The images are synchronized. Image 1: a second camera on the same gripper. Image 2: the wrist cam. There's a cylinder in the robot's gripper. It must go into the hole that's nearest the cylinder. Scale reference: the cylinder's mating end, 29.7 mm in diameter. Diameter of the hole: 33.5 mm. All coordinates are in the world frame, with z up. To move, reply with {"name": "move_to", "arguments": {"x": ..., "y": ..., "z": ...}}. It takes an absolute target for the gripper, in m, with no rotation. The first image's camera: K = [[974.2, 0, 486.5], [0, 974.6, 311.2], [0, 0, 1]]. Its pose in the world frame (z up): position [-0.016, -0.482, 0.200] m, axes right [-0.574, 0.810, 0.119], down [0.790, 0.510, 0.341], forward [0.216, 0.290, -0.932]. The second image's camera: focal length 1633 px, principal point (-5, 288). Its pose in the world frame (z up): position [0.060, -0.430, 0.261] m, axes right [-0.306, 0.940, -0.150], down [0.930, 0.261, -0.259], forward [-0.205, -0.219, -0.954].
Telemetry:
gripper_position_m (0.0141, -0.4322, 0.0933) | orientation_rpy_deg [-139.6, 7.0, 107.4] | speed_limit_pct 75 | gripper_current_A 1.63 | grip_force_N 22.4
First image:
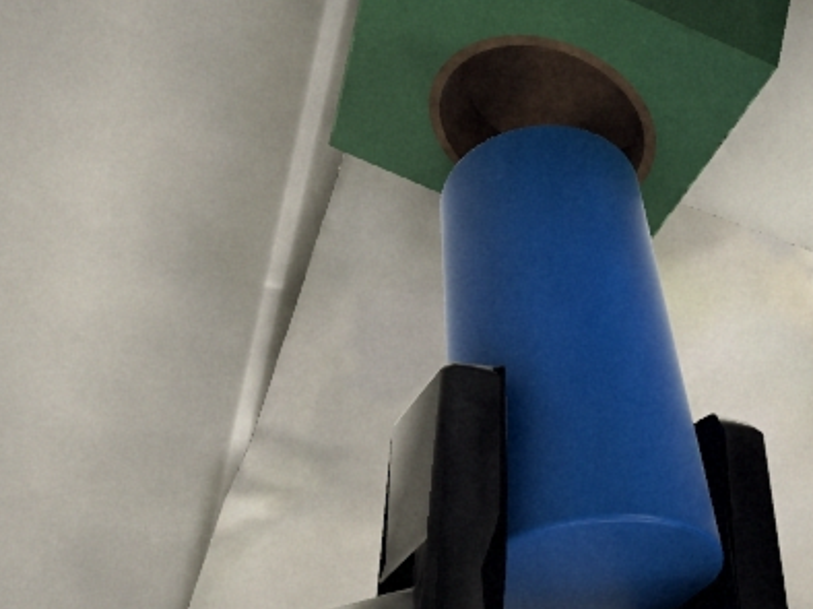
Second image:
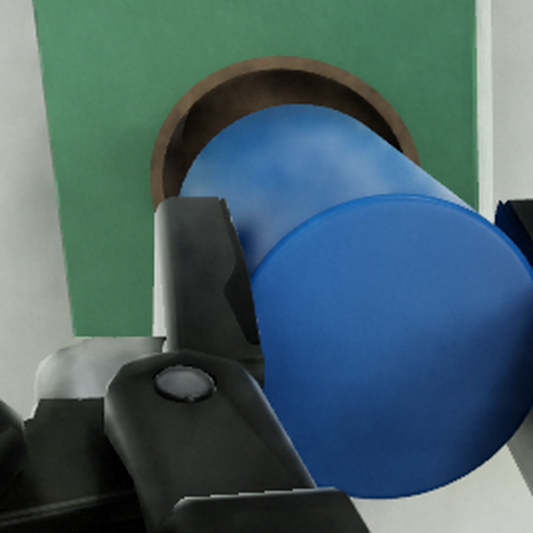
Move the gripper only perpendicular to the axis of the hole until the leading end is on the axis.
{"name": "move_to", "arguments": {"x": 0.0156, "y": -0.4353, "z": 0.0920}}
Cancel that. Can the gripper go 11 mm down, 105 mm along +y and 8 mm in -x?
{"name": "move_to", "arguments": {"x": 0.0061, "y": -0.3272, "z": 0.0823}}
